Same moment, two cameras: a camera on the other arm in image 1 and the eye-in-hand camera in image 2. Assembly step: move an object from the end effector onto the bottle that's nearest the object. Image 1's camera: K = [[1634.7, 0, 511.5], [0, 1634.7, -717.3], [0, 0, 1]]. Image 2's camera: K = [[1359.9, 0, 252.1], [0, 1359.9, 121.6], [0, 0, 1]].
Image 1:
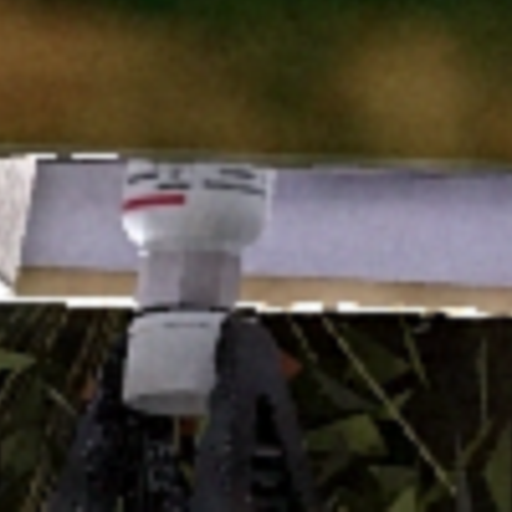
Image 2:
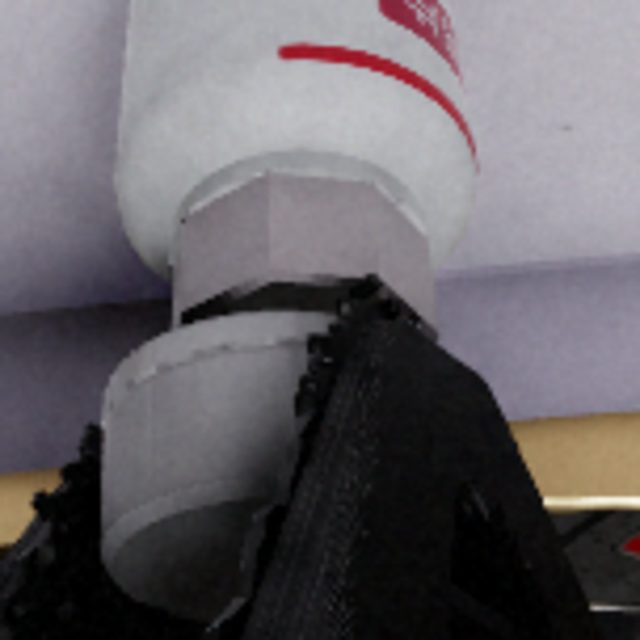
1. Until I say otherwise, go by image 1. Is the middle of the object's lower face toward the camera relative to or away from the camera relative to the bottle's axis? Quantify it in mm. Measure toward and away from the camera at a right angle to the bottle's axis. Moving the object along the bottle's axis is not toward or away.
1.5 mm toward
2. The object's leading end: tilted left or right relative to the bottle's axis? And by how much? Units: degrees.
0 degrees
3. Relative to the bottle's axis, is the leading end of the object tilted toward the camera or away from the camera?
Away
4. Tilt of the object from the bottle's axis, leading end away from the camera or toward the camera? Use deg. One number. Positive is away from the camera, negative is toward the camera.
+6
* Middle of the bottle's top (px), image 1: [185, 310]
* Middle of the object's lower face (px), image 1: [195, 326]
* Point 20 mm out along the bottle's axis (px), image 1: [173, 413]
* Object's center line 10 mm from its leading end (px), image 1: [189, 376]
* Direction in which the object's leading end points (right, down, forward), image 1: [-0.01, -0.71, 0.70]
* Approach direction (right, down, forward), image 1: [0.01, -0.78, 0.63]
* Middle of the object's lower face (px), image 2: [274, 398]
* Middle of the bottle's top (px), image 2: [302, 355]
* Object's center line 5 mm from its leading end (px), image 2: [276, 450]
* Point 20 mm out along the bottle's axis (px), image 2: [311, 565]
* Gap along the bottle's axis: 3.2 mm
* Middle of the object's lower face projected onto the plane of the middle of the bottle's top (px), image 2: [273, 367]
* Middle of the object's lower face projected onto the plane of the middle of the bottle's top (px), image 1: [196, 310]
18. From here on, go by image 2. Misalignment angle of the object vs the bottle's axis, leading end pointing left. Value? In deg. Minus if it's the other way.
+1
